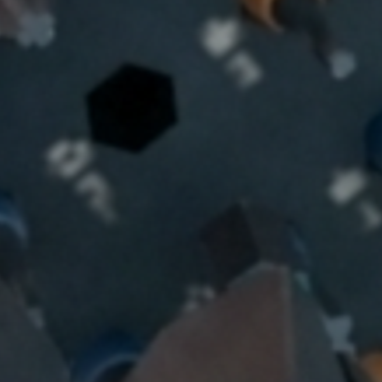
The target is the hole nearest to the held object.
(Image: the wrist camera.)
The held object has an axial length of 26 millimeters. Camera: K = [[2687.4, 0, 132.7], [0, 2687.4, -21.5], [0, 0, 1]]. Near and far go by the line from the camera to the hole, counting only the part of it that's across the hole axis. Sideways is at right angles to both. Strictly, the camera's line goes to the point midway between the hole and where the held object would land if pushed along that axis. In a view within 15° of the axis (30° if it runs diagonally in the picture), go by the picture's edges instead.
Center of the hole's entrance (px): (132, 108)
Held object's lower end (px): (242, 237)
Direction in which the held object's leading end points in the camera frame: [-0.15, -0.42, 0.89]
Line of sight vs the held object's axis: 33°
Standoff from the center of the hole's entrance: 11 mm
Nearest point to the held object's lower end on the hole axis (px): (169, 169)
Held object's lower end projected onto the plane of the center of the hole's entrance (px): (202, 174)
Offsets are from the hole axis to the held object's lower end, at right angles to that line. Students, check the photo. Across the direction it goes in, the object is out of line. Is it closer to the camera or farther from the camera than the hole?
Farther
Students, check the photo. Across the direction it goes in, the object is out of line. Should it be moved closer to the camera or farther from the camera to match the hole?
Closer
